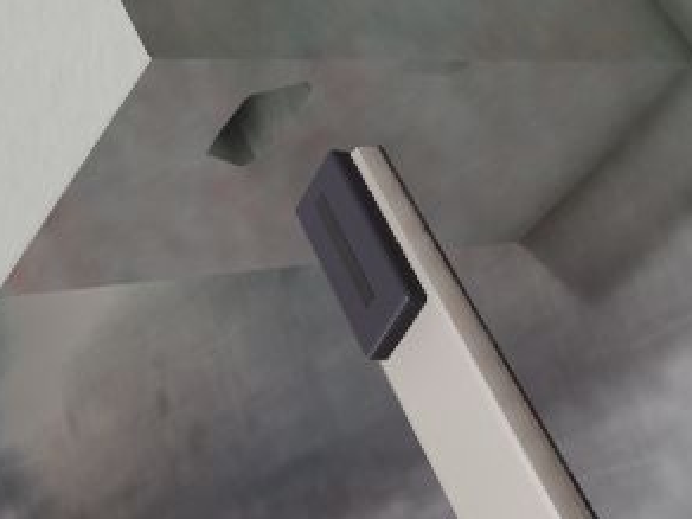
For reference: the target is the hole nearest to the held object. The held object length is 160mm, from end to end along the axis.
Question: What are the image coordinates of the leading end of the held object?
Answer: (335, 183)
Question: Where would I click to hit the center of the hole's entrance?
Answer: (255, 125)
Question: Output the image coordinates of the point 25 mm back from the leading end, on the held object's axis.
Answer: (404, 316)
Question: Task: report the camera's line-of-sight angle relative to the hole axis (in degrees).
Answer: 61
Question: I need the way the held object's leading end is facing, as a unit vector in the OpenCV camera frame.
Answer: [-0.31, -0.64, 0.70]
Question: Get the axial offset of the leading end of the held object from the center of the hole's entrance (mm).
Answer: 14.1
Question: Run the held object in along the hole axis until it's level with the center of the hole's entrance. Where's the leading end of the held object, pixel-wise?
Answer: (292, 104)
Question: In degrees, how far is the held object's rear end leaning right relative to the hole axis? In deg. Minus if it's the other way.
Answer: -1
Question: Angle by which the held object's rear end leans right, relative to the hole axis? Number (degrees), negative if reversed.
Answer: -1
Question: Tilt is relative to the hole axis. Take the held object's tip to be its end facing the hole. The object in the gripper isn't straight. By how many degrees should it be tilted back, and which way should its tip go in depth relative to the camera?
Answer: 15°, tip toward the camera
